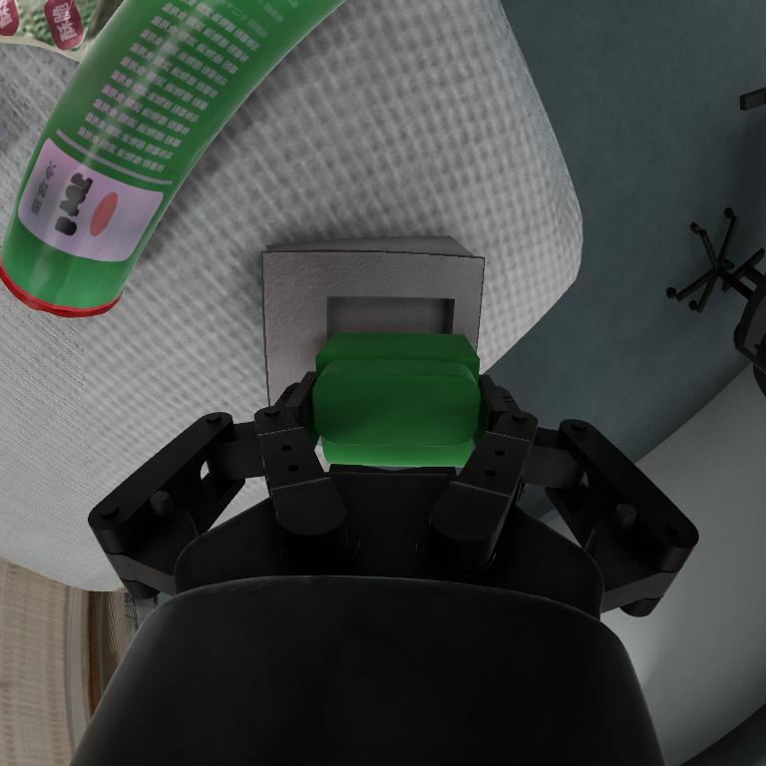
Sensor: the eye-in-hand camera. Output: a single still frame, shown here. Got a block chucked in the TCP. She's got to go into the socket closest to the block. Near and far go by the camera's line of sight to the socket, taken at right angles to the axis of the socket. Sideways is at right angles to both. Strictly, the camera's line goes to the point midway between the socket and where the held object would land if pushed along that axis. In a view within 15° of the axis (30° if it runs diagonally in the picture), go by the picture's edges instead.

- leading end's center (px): (398, 392)
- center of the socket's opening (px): (390, 356)
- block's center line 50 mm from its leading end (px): (395, 443)
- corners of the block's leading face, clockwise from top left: (333, 332), (465, 334), (456, 445), (339, 442)
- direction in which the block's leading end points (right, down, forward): [0.06, -0.35, 0.93]
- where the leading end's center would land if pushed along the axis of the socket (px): (394, 383)
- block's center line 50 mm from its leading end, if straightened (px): (420, 443)
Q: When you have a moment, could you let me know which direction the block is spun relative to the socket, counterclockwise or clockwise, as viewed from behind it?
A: Counterclockwise
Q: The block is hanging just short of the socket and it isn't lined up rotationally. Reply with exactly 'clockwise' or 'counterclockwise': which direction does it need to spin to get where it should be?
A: clockwise
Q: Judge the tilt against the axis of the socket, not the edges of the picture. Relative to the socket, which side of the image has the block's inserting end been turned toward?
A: Right
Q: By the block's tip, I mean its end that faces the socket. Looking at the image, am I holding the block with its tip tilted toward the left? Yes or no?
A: No
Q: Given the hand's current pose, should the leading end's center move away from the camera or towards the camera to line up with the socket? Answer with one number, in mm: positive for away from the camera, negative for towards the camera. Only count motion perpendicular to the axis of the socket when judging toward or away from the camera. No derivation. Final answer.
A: -14.2
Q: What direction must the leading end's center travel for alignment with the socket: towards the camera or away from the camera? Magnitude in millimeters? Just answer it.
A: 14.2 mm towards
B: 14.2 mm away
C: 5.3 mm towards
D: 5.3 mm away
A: A
